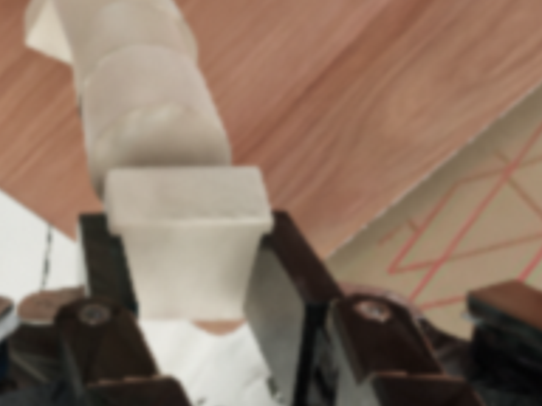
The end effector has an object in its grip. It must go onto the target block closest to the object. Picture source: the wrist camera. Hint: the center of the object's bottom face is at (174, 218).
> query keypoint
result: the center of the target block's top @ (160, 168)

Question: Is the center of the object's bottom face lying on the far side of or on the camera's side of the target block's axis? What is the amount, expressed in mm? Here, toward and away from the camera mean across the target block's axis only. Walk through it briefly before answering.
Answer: Leading end at (174, 218), target block at (160, 168)
Gap along the axis ≈ 4.6 mm
Pushed straight on, it lands at (170, 206)
Its miss has a component of 39.2 px away from the camera
Scale that way ≈ 4.15 px/mm
Offset = 39.2 / 4.15 = 9.4 mm
=> Far side, 9.4 mm
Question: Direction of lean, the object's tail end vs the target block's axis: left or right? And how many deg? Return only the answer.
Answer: Left, 5 degrees
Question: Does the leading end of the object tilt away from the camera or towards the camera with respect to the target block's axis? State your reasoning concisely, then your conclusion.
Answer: Leading end at (174, 218)
10 mm back along its center line: (180, 256)
If it were straight, that would be at (182, 246)
The difference has a component of 9.7 px away from the camera
At about 4.19 px/mm, that's 9.7 / 4.19 = 2.3 mm
Its tail end leans asin(2.3 / 10) = 13° that way, so its leading end points towards the camera
=> Towards
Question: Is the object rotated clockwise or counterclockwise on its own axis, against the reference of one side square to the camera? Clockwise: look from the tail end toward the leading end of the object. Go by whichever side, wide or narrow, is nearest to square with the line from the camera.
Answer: Clockwise
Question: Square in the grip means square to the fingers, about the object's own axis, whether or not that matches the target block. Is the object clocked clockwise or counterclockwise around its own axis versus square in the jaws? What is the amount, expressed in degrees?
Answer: Counterclockwise, 1 degree
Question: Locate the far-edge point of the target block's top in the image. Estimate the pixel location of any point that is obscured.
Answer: (176, 225)
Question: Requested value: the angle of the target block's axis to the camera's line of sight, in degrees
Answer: 31 degrees
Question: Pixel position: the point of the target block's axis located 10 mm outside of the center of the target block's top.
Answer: (168, 194)
